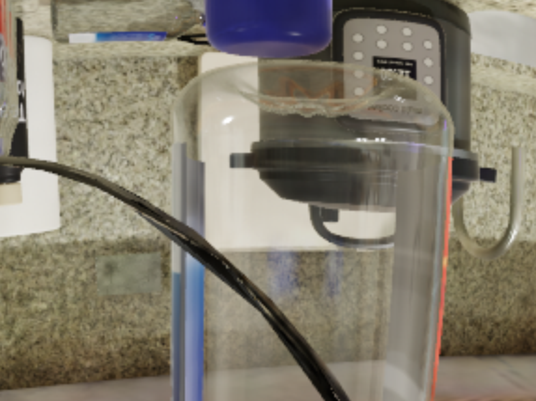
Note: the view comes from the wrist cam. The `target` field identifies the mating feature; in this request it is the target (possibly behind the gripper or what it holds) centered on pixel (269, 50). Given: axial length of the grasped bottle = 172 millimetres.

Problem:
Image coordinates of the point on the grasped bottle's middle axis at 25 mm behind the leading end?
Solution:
(307, 185)

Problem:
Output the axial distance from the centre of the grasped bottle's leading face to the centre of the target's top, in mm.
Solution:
9.3

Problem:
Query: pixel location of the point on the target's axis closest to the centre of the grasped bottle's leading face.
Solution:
(270, 86)

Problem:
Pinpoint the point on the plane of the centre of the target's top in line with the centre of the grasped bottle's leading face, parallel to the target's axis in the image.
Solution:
(307, 45)

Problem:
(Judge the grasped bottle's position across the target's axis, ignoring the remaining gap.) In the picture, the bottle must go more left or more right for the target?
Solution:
More left

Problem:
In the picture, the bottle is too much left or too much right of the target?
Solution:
Too much right

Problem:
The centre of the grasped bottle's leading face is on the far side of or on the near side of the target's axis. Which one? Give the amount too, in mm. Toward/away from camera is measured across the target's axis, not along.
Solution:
Unclear from this view: somewhere between 11.0 mm to the near side and 0.0 mm. A closer look or another angle would help.

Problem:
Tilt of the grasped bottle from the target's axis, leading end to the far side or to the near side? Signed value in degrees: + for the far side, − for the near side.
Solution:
4

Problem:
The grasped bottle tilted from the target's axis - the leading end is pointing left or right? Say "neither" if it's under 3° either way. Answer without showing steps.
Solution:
neither
